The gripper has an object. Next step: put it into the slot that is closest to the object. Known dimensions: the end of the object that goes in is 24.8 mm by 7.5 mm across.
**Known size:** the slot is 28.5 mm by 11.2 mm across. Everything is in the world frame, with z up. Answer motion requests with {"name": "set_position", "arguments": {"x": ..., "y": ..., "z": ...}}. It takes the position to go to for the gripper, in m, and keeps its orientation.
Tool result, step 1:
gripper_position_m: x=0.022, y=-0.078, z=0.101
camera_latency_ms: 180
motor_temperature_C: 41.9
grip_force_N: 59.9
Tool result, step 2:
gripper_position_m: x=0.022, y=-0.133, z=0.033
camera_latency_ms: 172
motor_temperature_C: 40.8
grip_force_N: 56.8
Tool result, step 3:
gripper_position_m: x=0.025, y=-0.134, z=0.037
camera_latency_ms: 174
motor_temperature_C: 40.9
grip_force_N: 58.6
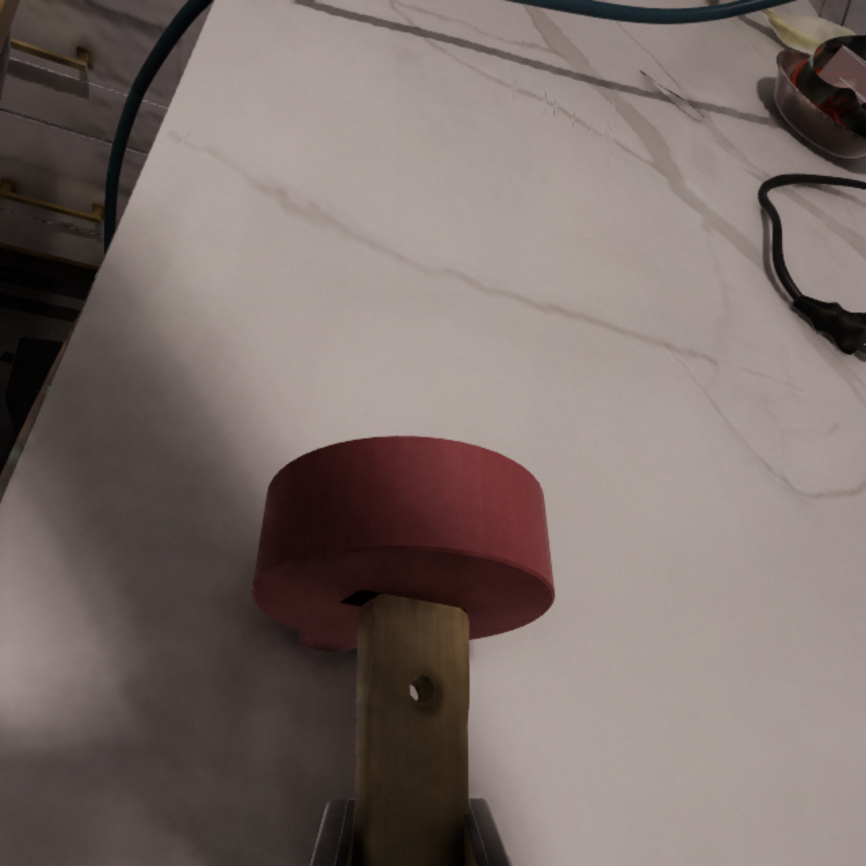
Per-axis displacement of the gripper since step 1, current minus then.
x=0.003, y=-0.056, z=-0.064
